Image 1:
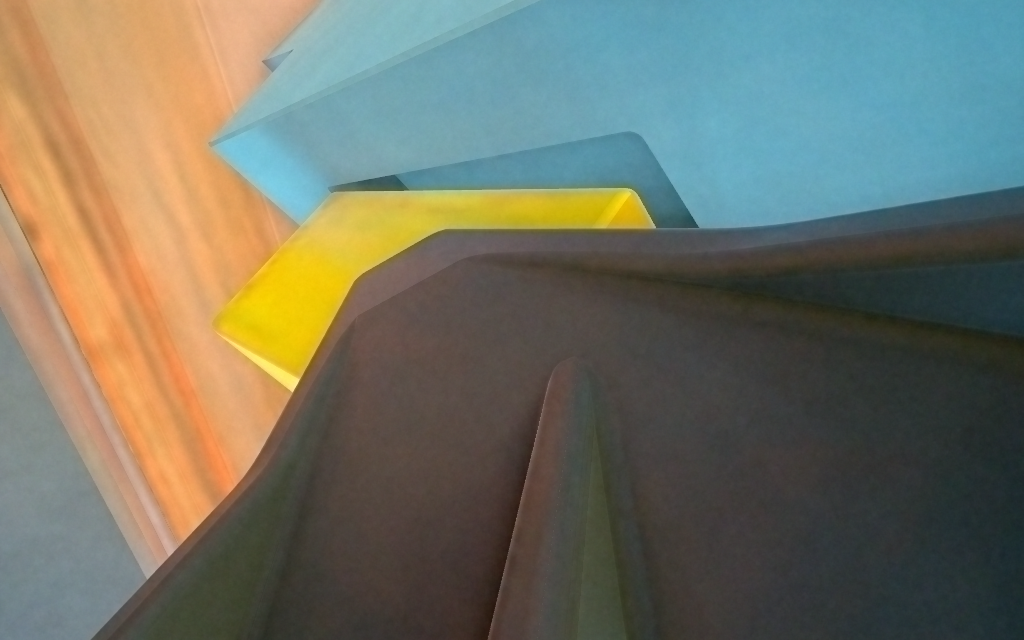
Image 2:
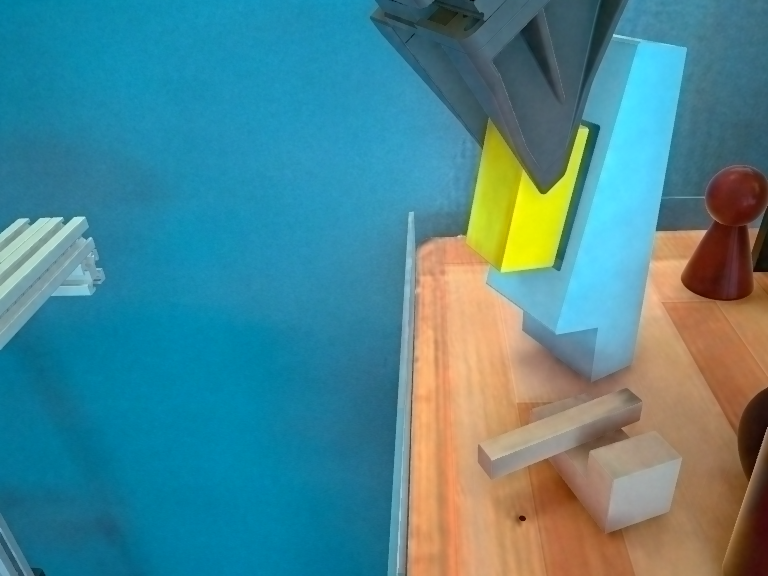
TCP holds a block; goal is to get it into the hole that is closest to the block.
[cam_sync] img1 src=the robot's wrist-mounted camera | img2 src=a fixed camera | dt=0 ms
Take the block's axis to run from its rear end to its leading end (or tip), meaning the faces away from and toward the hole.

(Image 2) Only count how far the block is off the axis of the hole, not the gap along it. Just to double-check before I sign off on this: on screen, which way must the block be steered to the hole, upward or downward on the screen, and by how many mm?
Downward, 0.7 mm
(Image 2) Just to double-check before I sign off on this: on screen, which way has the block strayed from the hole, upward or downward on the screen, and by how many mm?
Upward, 0.7 mm
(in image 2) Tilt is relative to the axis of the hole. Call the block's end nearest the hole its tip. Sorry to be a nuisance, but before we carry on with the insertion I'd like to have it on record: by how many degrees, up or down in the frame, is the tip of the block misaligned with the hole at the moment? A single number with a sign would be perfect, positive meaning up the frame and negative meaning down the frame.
+2°
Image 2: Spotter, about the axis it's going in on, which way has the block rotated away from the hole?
Clockwise
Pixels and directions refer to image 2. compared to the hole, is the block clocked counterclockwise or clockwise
clockwise
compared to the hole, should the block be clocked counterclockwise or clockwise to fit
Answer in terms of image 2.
counterclockwise
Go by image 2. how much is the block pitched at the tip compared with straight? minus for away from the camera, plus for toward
+4°
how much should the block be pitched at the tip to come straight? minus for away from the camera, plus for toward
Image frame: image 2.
-4°
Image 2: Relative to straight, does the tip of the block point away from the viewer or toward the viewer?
toward
